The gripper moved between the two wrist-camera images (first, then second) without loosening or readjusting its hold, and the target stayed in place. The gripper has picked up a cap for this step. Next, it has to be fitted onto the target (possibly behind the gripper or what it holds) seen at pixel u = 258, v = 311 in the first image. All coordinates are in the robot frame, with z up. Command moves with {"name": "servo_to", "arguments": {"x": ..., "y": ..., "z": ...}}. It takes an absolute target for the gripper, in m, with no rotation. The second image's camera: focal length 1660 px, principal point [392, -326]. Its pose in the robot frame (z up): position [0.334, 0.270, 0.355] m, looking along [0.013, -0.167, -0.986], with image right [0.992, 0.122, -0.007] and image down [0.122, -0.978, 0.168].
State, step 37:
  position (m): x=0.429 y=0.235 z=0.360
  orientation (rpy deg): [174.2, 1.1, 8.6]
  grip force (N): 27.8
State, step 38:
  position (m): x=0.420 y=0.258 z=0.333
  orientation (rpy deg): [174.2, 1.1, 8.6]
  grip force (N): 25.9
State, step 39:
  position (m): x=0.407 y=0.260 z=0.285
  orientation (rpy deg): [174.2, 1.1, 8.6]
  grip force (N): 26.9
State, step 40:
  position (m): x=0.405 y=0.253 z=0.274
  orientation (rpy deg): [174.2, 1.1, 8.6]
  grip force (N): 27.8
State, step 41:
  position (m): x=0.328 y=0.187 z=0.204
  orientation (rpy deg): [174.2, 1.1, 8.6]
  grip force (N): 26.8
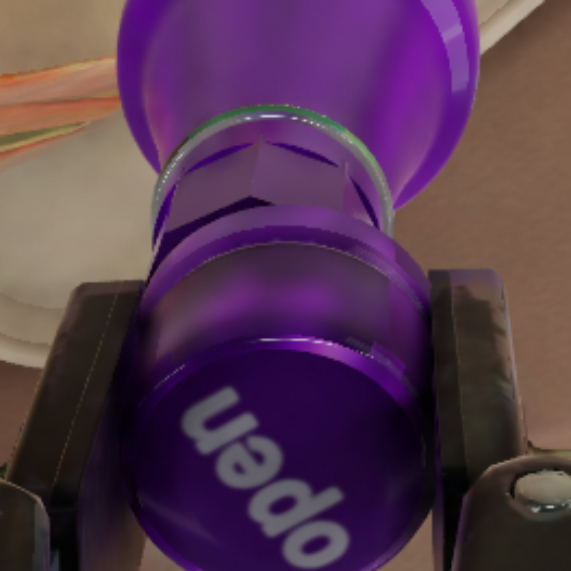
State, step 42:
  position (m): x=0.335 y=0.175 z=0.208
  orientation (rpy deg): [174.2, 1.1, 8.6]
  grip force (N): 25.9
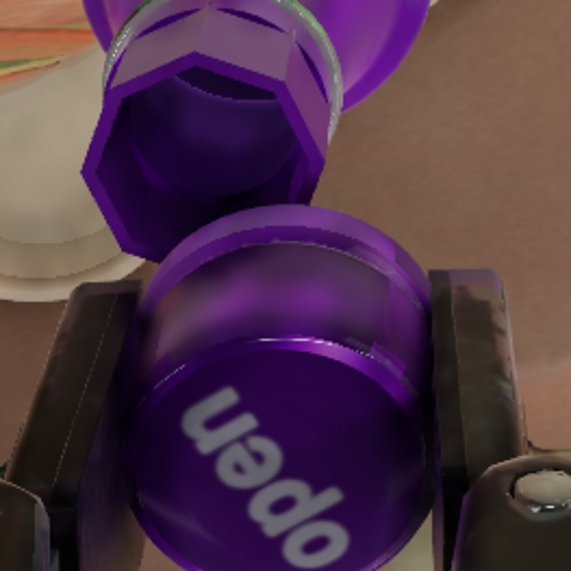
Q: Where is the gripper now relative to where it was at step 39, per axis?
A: x=-0.072 y=-0.085 z=-0.077
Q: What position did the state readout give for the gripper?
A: x=0.335 y=0.175 z=0.208
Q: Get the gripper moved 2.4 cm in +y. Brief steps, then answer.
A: Now at x=0.335 y=0.175 z=0.208
Move by x=0.000 y=0.024 z=0.000
x: 0.335 + 0.000 = 0.335
y: 0.175 + 0.024 = 0.199
z: 0.208 + 0.000 = 0.208
Answer: {"name": "servo_to", "arguments": {"x": 0.335, "y": 0.199, "z": 0.208}}
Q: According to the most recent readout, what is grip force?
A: 25.9 N
